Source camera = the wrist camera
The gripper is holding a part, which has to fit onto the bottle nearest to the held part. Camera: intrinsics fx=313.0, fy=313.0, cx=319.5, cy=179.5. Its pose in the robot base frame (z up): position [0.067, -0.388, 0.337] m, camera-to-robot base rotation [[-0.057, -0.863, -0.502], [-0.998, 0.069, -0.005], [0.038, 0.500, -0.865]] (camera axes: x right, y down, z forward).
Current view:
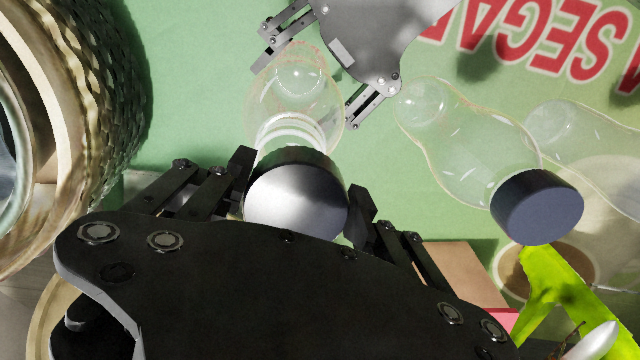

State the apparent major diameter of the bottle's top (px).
73 px
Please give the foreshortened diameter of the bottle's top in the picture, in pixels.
64 px
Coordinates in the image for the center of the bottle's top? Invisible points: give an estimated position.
(289, 164)
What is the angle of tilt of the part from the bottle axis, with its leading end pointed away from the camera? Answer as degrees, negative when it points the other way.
5.5
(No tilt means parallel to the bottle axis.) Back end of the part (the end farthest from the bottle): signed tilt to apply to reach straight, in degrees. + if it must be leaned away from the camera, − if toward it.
5.5°
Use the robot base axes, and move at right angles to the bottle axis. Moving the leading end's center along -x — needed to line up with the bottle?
No
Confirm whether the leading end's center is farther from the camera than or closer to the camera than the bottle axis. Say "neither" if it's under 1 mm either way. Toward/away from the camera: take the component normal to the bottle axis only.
Farther
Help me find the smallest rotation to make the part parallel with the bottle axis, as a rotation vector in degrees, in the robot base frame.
[-1, -5, 0]
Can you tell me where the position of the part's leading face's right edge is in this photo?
(344, 193)
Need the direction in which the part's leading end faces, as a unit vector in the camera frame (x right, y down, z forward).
[-0.06, -0.42, 0.91]
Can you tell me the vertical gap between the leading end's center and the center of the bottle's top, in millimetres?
16.5 mm
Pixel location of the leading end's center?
(296, 190)
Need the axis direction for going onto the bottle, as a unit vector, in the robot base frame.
[0.00, 0.00, -1.00]
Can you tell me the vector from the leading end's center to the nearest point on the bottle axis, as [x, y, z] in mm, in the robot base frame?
[4.3, 3.5, 0.0]
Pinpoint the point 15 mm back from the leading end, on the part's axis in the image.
(296, 208)
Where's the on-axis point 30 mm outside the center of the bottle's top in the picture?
(285, 200)
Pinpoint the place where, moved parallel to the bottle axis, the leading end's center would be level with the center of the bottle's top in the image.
(297, 172)
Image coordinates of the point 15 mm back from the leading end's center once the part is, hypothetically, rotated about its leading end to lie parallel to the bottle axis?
(295, 211)
